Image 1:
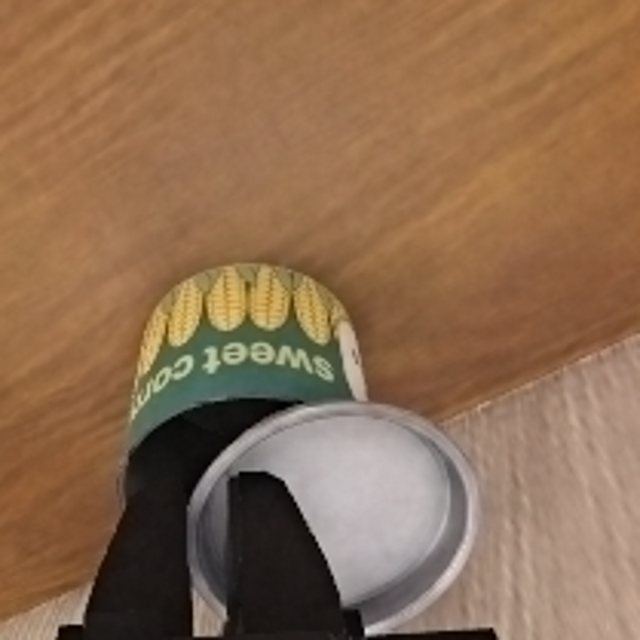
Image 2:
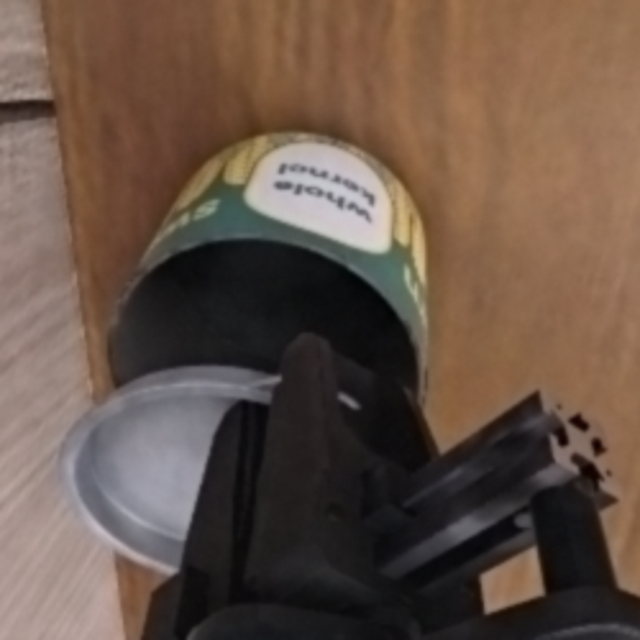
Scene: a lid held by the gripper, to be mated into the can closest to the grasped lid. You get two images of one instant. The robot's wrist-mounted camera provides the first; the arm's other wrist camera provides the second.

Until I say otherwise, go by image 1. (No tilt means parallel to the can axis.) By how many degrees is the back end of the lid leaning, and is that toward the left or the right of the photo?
6°, toward the right.
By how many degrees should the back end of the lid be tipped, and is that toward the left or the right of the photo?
6°, toward the left.
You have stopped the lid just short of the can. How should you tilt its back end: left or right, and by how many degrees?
Left, 6°
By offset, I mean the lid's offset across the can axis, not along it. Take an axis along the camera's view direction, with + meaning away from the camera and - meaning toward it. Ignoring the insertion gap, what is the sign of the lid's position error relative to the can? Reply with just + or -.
-
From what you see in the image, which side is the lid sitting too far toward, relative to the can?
The right
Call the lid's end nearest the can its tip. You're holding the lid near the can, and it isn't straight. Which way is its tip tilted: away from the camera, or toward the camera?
away
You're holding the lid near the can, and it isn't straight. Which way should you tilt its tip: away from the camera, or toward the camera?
toward
